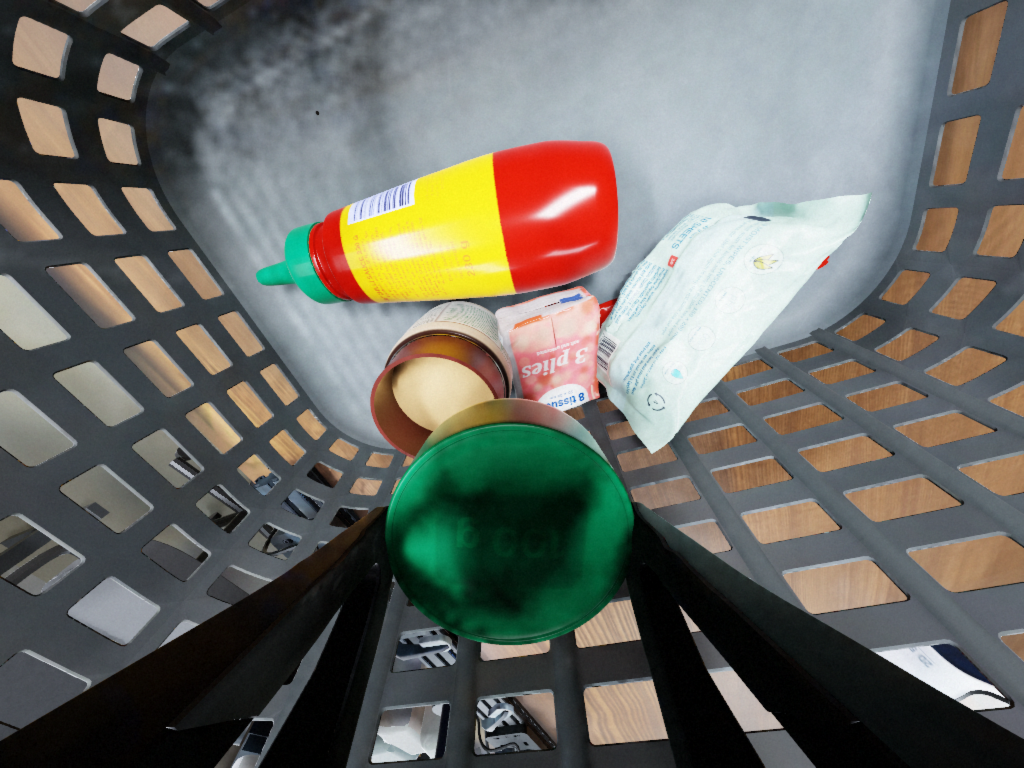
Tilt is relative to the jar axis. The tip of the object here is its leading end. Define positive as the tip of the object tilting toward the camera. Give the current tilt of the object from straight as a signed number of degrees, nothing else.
-16
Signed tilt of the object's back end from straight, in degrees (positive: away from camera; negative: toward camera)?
-16°
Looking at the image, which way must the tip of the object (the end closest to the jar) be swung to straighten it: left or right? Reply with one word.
left
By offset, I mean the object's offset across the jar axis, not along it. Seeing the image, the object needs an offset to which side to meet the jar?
The left
